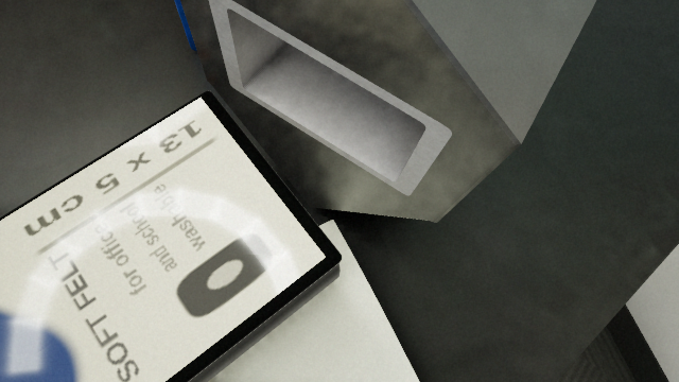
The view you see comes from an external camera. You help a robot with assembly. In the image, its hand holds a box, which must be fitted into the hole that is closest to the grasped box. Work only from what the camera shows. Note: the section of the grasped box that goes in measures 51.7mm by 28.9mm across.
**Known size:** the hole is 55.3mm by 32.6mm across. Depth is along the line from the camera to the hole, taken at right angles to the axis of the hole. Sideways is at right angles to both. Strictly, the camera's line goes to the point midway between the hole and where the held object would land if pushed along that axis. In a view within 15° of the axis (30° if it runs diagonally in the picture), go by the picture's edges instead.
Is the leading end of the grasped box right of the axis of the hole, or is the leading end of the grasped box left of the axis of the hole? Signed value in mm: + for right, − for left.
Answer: 5
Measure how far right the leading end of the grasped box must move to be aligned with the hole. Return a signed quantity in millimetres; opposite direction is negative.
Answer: -5
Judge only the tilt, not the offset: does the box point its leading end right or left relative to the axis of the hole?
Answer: Right
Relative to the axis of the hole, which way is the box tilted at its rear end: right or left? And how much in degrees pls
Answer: Left, 17 degrees
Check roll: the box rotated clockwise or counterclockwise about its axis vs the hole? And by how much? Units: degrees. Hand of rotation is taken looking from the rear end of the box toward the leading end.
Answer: Counterclockwise, 1 degree
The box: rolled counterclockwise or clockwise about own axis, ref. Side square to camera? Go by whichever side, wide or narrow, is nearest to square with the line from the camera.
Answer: Counterclockwise
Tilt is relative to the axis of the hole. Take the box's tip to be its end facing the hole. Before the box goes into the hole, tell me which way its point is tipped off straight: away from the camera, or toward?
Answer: Toward
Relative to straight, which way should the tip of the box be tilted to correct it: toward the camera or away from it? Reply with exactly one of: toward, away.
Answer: away
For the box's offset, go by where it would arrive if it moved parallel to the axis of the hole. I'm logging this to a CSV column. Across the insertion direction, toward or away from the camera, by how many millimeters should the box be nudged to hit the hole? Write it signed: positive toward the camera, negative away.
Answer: 4
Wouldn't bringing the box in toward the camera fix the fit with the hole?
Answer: Yes
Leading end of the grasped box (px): (280,187)
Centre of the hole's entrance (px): (319,104)
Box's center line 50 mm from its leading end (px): (101,313)
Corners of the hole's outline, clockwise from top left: (226,6), (428,126), (395,183), (242,88)
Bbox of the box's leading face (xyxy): [209, 85, 345, 275]
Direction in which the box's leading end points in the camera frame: [0.79, -0.58, 0.21]
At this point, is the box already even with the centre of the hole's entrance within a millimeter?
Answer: No
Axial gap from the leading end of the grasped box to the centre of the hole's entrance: 24 mm
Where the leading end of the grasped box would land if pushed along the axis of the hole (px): (331,122)
